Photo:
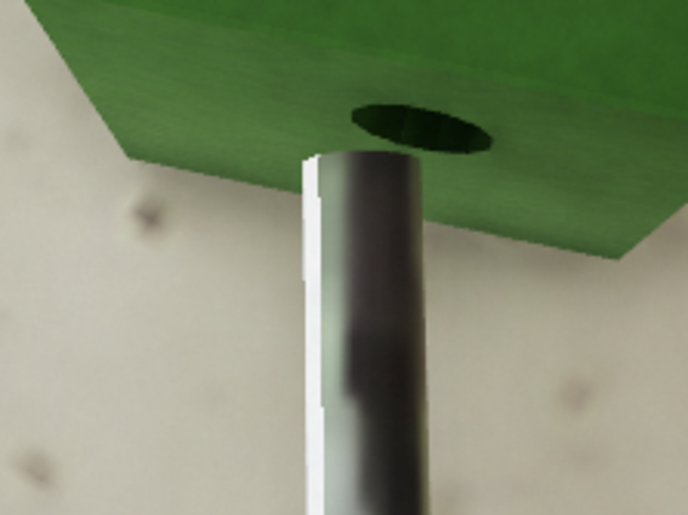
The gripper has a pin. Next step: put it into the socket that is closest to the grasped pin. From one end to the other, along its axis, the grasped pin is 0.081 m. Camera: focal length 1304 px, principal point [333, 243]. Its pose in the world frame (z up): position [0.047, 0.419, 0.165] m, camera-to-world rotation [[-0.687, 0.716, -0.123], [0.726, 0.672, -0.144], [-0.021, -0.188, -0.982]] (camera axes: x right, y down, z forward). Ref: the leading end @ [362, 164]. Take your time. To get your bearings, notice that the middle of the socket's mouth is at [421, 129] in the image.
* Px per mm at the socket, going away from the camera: 3.4

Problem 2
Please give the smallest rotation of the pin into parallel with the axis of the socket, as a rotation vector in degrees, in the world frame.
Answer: [1, -1, -13]
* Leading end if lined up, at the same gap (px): [409, 187]
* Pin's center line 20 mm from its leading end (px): [367, 427]

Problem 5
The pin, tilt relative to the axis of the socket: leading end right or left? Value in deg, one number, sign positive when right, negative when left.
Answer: -13

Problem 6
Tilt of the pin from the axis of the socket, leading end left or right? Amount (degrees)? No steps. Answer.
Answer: Left, 13°
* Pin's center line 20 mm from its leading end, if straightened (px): [305, 420]
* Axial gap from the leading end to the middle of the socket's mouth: 4.9 mm

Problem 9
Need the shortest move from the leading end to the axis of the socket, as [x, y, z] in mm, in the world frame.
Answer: [-2.0, 3.3, -4.5]
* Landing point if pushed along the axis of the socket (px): [375, 104]

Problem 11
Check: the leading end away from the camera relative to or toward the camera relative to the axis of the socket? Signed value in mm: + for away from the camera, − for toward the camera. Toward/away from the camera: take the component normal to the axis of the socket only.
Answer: -4.4
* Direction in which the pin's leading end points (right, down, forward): [-0.02, -0.99, 0.17]

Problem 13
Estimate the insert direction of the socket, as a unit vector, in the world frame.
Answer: [-0.86, -0.52, 0.00]
